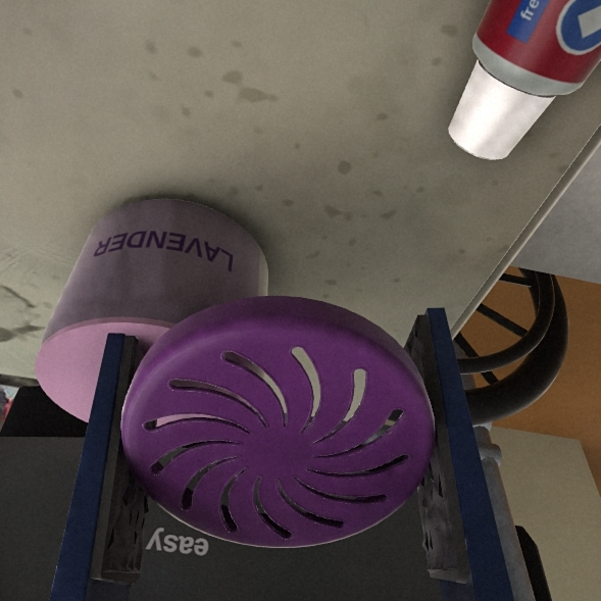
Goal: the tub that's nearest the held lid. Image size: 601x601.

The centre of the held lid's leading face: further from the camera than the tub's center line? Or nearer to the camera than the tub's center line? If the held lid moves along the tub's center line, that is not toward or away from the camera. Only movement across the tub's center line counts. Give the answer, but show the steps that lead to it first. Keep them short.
Leading end at (277, 423), tub at (150, 390)
Gap along the axis ≈ 15.8 mm
Pushed straight on, it lands at (280, 359)
Its miss has a component of 46.8 px nearer to the camera
Scale that way ≈ 2.19 px/mm
Offset = 46.8 / 2.19 = 21.4 mm
Answer: Nearer
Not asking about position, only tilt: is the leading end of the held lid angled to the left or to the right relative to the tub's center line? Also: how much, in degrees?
Right, 2 degrees
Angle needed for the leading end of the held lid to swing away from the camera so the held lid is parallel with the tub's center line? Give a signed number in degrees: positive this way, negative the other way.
-18
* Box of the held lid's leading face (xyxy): [129, 296, 428, 519]
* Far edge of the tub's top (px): (151, 439)
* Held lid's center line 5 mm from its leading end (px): (276, 440)
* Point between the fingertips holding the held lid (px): (278, 339)
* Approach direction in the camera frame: [0.04, -0.74, 0.67]
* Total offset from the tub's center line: 36.8 mm
